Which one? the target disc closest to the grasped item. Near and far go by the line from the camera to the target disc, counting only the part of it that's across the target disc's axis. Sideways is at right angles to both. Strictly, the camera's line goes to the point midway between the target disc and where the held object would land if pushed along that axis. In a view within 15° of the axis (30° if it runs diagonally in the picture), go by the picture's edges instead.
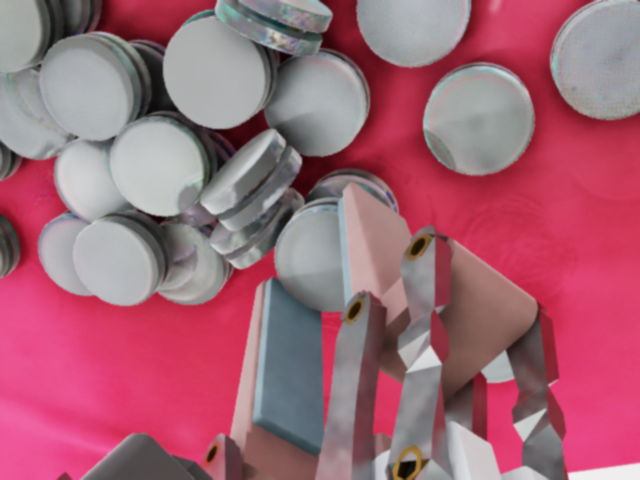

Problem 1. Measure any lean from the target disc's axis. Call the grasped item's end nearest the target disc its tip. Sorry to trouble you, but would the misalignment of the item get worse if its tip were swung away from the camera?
Yes
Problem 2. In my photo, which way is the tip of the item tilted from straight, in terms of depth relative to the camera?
Away from the camera
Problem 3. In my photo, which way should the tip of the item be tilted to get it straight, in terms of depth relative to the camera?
Toward the camera
